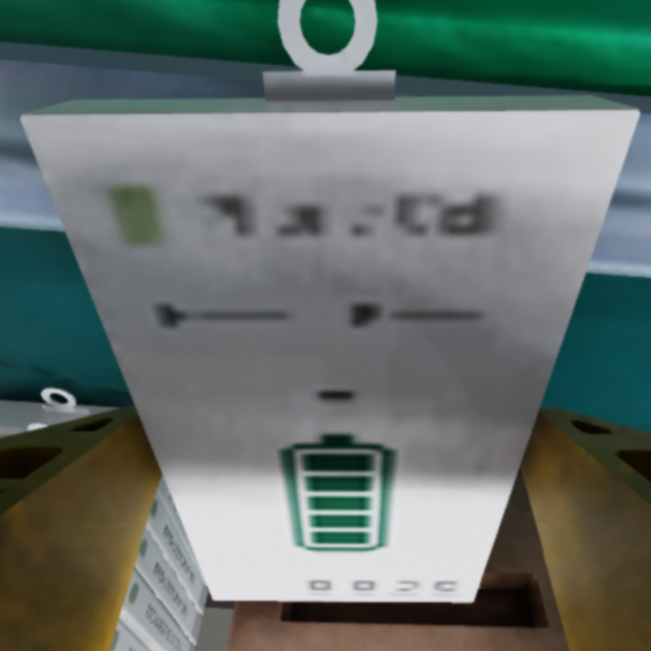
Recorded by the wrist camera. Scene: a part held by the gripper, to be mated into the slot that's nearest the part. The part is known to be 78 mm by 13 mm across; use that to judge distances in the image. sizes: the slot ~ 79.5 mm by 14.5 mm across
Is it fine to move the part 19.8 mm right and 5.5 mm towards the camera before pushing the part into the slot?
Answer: No. Swing the part's back end 5.1° left and 7.3° towards the camera, pivoting on its leading end. Twist it 2.1° clockwise, as seen from its back end. Then make that move, and guide it straight in.
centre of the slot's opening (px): (409, 597)
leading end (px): (343, 579)
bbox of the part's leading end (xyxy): [212, 558, 473, 603]
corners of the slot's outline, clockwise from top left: (286, 570), (535, 573), (549, 627), (280, 621)
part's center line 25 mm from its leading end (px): (341, 535)
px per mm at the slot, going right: 3.2
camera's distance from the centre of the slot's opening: 15.9 cm
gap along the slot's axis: 5.6 mm
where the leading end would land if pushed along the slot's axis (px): (344, 585)
